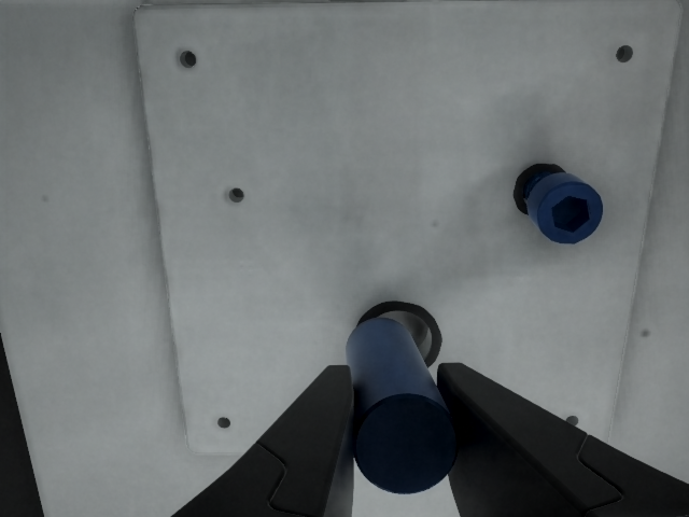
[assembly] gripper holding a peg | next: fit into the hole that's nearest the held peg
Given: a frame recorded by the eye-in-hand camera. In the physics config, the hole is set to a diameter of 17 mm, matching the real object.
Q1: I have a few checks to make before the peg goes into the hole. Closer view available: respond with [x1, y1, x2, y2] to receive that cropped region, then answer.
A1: [230, 187, 560, 517]
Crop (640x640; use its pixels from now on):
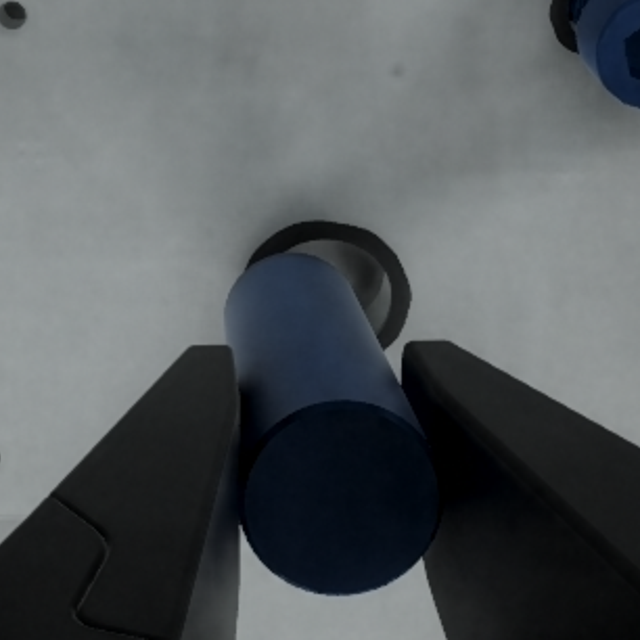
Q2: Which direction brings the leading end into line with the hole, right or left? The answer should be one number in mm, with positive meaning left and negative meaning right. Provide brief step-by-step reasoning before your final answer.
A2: Leading end at (291, 317), hole at (324, 300)
Gap along the axis ≈ 8.7 mm
Pushed straight in, it lands at (287, 282)
Its miss has a component of 34.0 px left
Scale that way ≈ 7.93 px/mm
Offset = 34.0 / 7.93 = 4.3 mm
Answer: -4.3
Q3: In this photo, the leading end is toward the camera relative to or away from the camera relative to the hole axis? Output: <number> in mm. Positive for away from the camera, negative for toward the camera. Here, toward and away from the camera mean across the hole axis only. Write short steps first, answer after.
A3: Leading end at (291, 317), hole at (324, 300)
Gap along the axis ≈ 8.7 mm
Pushed straight in, it lands at (287, 282)
Its miss has a component of 21.8 px toward the camera
Scale that way ≈ 7.03 px/mm
Offset = 21.8 / 7.03 = 3.1 mm
Answer: -3.1
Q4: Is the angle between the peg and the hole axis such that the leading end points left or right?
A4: Left
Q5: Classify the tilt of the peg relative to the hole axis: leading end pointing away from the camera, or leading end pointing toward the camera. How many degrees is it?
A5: Away, 13°
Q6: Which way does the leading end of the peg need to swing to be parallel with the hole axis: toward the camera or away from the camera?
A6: Toward
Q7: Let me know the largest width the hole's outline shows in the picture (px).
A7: 135 px
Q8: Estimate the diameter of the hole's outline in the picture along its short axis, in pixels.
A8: 119 px
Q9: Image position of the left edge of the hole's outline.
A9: (256, 308)
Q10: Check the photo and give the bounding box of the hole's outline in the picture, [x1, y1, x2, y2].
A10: [257, 239, 392, 359]
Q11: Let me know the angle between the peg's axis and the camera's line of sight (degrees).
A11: 17°
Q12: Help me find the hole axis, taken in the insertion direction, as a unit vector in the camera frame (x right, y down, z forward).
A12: [0.01, -0.36, 0.93]
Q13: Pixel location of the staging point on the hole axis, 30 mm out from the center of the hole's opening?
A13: (344, 441)
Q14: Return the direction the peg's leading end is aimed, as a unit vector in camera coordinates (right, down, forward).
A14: [-0.02, -0.13, 0.99]
